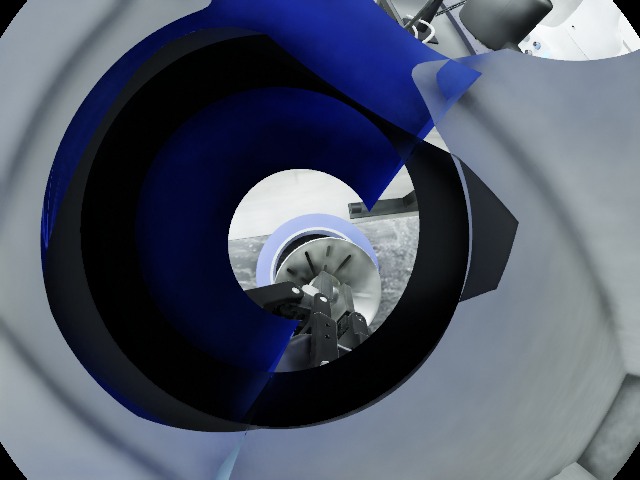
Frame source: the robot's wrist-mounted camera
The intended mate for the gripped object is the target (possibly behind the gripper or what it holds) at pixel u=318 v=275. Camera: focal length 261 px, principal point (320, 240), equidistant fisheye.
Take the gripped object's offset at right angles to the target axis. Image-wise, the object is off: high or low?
Low

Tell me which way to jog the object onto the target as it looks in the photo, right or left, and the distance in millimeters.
Left, 3.6 millimeters

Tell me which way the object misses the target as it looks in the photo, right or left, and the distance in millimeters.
Right, 3.6 millimeters

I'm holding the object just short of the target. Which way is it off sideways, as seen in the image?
Right.
